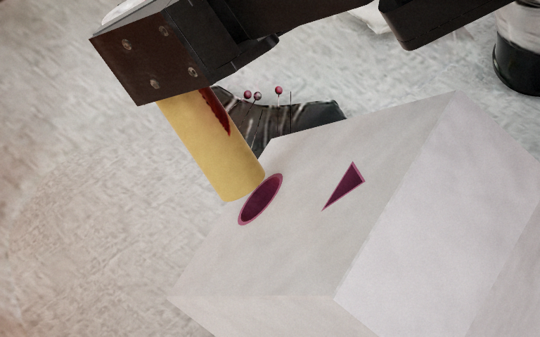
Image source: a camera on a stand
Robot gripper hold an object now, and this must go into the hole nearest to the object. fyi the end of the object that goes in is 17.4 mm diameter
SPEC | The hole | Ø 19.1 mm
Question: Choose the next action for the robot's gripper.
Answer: Swing the object's back end 16° toward the bottom of the picture and 5° further from the camera, pivoting on its leading end. Move the object 3.0 mm further from the camera. Then guide it straight in.
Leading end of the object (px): (243, 185)
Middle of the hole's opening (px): (260, 199)
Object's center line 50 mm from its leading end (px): (161, 63)
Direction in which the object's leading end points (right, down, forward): [0.51, 0.78, 0.37]
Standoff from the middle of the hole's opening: 8.3 mm
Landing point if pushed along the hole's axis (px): (262, 200)
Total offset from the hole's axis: 3.0 mm
